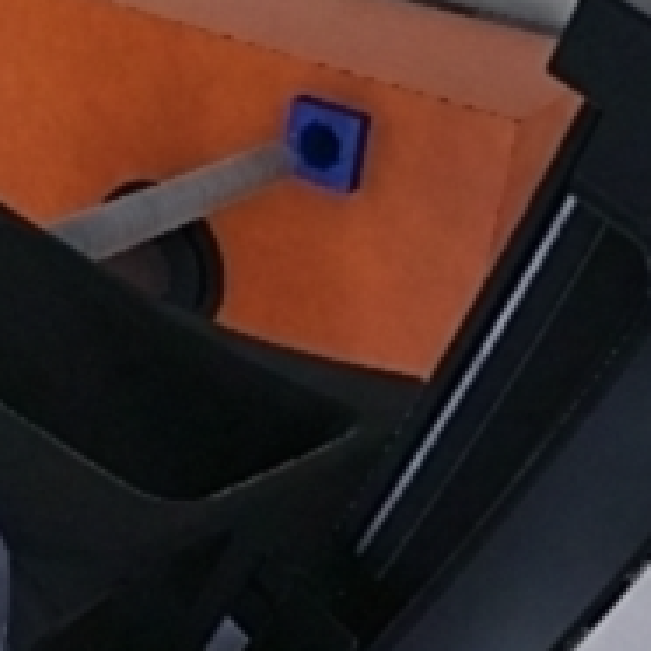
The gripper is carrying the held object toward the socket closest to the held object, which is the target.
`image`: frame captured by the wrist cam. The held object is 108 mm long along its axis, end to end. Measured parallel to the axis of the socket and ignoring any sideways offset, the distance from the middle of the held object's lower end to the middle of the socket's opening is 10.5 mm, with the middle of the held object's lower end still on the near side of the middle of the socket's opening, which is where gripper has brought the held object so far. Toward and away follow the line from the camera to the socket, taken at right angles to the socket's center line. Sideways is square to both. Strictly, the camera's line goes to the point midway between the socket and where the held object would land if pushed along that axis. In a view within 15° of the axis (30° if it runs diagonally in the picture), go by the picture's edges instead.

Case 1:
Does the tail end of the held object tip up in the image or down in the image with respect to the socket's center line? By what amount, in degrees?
down, 0.3 deg

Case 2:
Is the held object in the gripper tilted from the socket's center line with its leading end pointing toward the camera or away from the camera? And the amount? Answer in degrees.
away, 1.0 deg

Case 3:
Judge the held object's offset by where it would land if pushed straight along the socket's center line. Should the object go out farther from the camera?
No

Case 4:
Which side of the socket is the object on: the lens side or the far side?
the far side

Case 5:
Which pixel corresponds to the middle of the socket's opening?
(319, 145)

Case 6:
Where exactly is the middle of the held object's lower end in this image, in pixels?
(286, 157)

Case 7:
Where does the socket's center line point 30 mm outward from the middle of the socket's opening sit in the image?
(239, 177)

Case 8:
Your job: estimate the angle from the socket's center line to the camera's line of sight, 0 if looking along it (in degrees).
32.4 deg

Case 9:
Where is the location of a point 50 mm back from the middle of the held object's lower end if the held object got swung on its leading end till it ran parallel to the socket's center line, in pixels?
(126, 219)

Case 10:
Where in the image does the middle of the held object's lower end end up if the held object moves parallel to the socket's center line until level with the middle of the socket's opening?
(312, 147)

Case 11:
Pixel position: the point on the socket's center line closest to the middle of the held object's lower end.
(293, 156)
